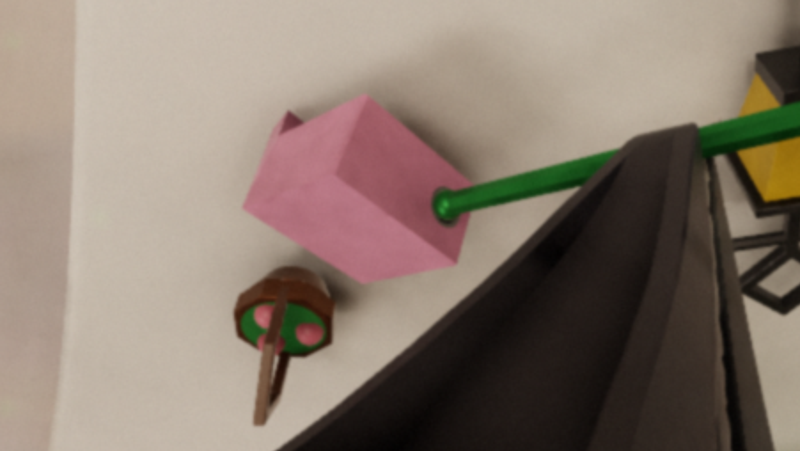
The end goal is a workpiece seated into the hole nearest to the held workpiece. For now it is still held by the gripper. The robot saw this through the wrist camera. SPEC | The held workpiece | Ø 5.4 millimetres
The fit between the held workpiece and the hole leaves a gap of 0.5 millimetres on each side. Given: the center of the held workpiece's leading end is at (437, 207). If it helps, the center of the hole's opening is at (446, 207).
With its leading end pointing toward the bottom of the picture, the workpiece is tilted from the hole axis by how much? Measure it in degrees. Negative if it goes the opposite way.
-2
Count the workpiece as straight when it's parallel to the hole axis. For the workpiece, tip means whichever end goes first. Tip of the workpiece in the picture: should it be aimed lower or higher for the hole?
lower
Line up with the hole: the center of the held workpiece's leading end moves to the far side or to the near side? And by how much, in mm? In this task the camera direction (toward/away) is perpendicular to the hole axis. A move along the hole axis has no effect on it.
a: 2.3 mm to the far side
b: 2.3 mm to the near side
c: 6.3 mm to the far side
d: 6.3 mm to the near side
c
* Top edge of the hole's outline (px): (441, 190)
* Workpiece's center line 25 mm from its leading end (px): (553, 179)
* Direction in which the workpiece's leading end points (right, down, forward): [-0.75, 0.21, 0.63]
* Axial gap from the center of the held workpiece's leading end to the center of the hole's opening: 3.6 mm
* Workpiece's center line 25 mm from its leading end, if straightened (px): (552, 174)
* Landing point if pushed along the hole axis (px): (423, 211)
